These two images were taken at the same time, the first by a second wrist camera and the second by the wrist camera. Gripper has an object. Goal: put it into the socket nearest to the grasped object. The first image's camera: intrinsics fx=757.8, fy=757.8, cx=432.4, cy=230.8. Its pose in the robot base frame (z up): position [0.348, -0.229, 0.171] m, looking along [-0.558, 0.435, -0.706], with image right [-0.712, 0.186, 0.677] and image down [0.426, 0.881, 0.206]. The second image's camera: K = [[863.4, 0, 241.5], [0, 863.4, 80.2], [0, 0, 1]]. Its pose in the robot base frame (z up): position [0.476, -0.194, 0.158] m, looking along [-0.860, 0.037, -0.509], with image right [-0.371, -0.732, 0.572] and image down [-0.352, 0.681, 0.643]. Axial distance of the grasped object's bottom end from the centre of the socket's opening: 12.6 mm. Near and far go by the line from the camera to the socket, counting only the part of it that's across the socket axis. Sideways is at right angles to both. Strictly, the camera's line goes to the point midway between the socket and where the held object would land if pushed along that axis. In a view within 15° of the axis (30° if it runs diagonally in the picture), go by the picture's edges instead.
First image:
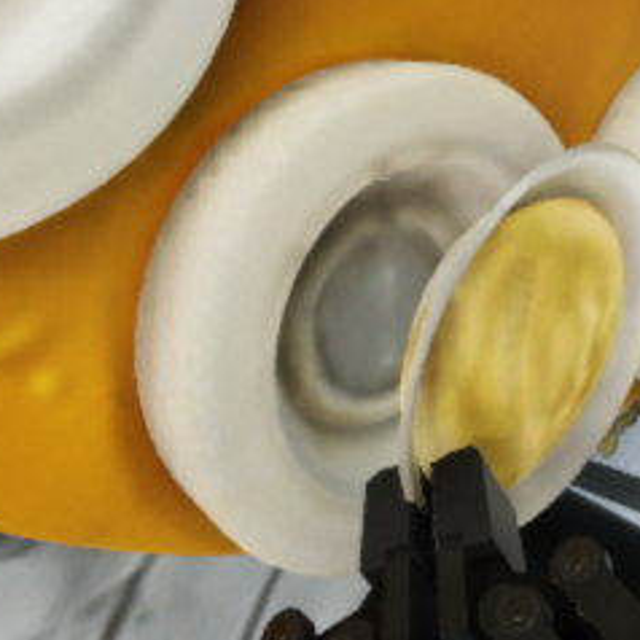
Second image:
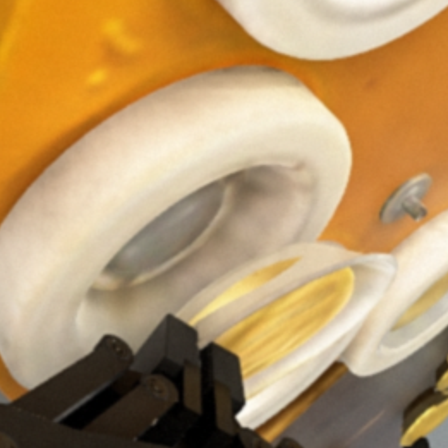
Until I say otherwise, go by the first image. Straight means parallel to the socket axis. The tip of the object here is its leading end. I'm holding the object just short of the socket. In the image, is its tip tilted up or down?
Up
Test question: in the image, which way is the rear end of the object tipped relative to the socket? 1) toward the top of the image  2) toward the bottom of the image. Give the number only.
2
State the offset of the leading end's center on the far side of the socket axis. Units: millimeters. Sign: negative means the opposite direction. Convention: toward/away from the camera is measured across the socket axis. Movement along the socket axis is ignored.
1.9
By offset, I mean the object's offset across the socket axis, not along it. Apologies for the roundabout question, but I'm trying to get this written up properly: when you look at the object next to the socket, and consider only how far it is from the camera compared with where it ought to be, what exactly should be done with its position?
Move it closer to the camera
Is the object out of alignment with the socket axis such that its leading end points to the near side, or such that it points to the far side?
Near side
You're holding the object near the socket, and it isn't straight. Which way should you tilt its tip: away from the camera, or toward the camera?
away
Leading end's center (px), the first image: (493, 321)
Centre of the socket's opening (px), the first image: (429, 330)
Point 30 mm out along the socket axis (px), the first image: (547, 382)
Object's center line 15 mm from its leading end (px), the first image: (558, 352)
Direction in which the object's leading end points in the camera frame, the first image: [-0.71, -0.30, 0.64]
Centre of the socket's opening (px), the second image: (198, 264)
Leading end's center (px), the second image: (243, 297)
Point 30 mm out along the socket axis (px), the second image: (266, 358)
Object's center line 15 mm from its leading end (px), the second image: (273, 348)
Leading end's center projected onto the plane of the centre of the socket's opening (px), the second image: (216, 260)
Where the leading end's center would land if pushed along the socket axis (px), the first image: (447, 303)
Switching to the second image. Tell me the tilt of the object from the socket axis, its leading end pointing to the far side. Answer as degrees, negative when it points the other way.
-3
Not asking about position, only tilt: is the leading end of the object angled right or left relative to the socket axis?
Right
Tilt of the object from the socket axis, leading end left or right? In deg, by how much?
Right, 6°
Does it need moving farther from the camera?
No.
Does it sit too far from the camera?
Yes.
